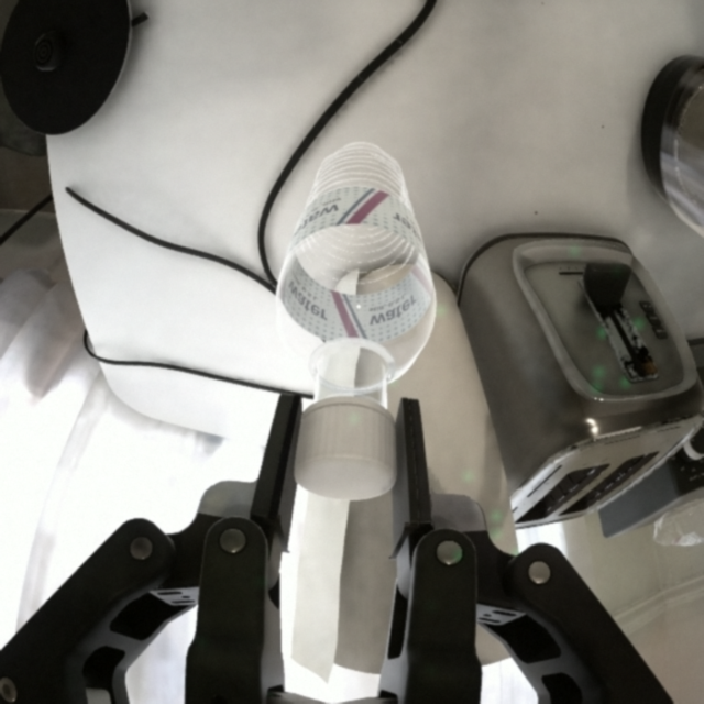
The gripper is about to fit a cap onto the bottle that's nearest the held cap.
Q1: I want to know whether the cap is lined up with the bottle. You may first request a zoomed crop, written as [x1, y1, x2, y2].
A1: [260, 350, 410, 500]
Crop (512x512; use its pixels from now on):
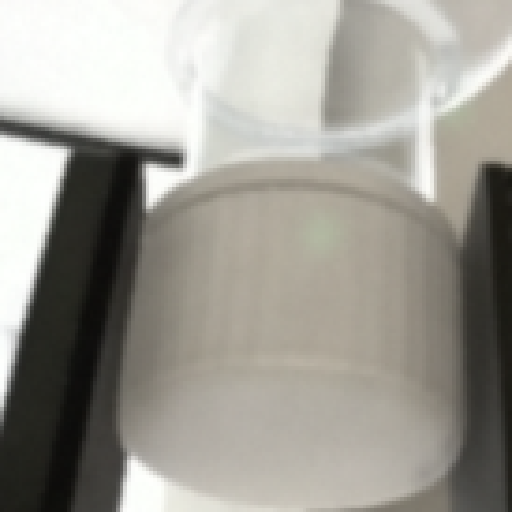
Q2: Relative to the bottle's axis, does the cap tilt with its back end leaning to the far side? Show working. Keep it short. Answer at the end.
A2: Leading end at (298, 260)
10 mm back along its center line: (293, 361)
If it were straight, that would be at (293, 366)
The difference has a component of 4.9 px to the near side
At about 4.99 px/mm, that's 4.9 / 4.99 = 1.0 mm
Its back end leans asin(1.0 / 10) = 6° that way, so its leading end points to the far side
=> No
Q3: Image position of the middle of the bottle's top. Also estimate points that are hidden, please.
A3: (304, 217)
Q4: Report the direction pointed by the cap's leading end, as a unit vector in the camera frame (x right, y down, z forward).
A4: [0.03, -0.68, 0.73]
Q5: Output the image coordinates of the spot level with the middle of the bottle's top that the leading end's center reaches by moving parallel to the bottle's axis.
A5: (300, 214)
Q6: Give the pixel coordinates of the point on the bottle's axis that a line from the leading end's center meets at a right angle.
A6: (302, 263)
